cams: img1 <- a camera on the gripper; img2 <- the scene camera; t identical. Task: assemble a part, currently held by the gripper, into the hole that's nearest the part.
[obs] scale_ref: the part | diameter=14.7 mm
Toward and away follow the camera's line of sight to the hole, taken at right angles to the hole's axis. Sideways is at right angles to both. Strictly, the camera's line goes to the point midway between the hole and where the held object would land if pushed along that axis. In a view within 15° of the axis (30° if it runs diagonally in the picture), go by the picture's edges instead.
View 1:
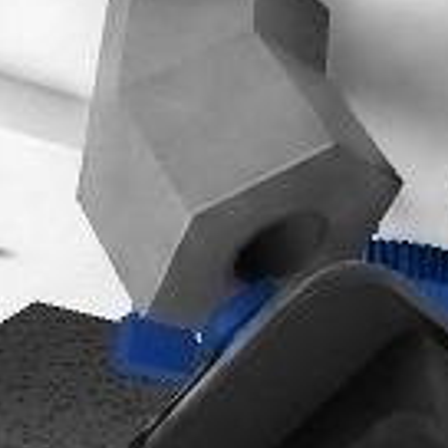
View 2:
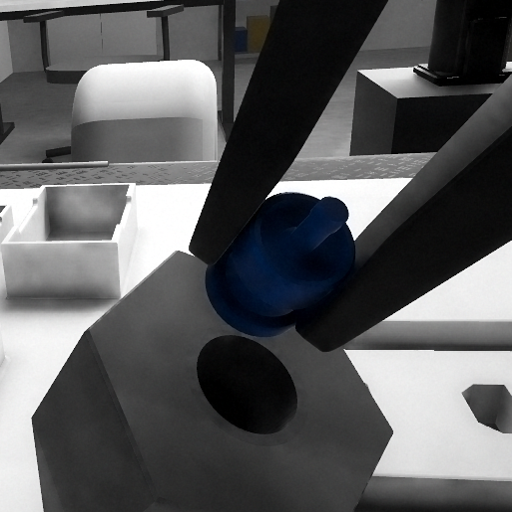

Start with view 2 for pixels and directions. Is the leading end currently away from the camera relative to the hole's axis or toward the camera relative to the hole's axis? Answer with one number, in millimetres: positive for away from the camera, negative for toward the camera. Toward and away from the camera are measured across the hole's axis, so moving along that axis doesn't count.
7.3
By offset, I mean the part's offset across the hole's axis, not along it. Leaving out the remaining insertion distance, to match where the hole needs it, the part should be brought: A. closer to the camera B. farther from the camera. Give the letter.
A
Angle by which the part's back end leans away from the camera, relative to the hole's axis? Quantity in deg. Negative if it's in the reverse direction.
-16.7
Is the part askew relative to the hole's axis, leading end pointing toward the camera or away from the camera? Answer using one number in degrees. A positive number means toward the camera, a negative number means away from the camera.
-16.7
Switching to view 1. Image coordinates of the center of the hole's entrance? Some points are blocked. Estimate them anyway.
(276, 250)
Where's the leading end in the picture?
(236, 307)
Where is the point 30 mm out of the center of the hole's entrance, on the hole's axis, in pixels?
(373, 401)
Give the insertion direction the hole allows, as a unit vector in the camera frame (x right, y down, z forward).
[-0.46, -0.71, 0.53]
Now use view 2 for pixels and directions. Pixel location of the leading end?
(254, 288)
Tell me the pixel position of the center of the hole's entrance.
(247, 382)
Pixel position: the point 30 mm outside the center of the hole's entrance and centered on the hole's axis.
(391, 245)
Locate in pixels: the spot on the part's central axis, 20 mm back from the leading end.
(324, 219)
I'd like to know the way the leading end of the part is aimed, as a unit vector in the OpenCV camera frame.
[-0.18, 0.37, 0.91]
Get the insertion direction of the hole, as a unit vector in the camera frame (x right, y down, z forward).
[-0.33, 0.56, 0.75]
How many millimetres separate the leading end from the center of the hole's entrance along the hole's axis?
7.1 mm
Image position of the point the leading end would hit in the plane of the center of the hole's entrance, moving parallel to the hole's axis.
(229, 317)
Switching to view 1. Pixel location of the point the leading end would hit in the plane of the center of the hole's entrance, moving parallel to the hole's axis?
(215, 272)
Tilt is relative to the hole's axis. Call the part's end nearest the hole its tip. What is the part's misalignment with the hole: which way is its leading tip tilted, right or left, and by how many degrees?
Left, 7.9 degrees
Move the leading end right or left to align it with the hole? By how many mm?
right, 9.9 mm
